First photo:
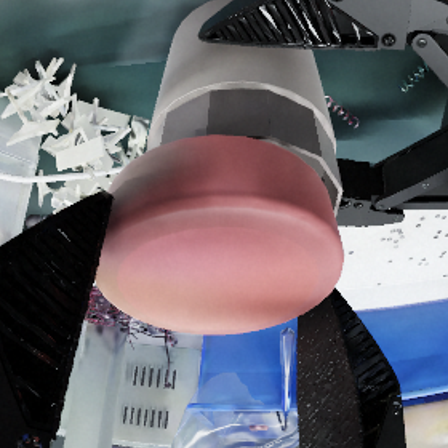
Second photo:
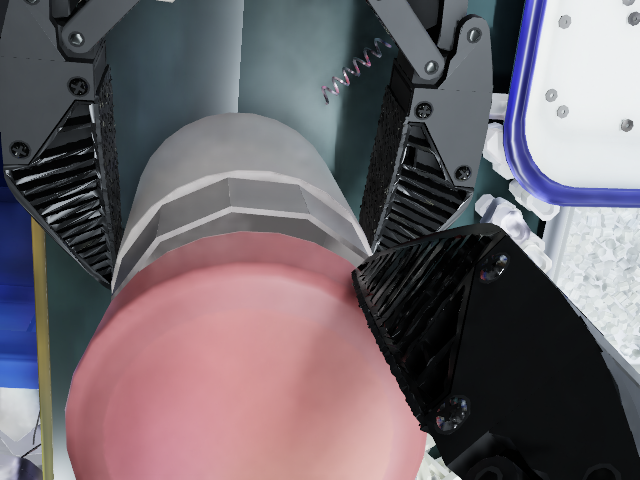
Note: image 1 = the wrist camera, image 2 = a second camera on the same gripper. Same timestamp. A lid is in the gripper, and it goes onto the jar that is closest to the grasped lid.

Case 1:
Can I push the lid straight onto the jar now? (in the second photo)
No. Tilt the lid's tail end 3° right and 5° farther from the camera, pivoting on its leading end. Move the lid 1.2 mm right and 8.4 mm closer to the camera. Then slide it straight on.
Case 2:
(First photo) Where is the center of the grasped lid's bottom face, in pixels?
(216, 222)
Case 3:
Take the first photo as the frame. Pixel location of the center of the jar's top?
(241, 209)
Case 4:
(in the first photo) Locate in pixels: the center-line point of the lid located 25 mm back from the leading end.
(218, 283)
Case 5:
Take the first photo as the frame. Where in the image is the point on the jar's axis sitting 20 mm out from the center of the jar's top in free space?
(240, 258)
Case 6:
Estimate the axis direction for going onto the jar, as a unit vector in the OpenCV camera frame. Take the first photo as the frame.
[0.06, -0.69, 0.72]
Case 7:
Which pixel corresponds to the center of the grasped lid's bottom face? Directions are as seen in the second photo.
(252, 381)
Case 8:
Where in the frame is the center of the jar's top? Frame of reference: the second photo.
(253, 340)
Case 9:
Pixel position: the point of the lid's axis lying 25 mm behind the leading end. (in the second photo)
(250, 436)
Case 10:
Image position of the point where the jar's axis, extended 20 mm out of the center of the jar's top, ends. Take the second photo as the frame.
(257, 385)
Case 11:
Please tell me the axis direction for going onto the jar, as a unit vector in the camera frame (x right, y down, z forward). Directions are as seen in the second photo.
[-0.14, -0.38, 0.92]
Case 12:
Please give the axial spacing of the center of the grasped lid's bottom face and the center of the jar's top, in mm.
5.4 mm
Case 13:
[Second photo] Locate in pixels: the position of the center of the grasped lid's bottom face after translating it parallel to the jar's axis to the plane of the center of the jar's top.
(251, 369)
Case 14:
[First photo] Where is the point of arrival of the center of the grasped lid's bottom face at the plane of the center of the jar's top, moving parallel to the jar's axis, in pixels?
(217, 210)
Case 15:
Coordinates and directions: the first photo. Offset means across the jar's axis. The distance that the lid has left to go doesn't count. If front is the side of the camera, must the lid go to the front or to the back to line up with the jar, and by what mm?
To the front, 1.0 mm.
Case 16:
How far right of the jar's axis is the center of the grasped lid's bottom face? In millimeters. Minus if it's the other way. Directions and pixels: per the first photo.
-8.4
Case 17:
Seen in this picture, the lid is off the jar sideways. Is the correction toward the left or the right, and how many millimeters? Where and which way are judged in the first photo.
Toward the right, 8.4 mm
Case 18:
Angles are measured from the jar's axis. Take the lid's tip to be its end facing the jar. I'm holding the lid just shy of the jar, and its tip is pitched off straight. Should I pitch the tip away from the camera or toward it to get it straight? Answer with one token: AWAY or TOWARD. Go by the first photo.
TOWARD
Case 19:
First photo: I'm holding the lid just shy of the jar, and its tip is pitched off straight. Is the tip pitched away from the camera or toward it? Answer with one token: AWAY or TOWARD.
AWAY
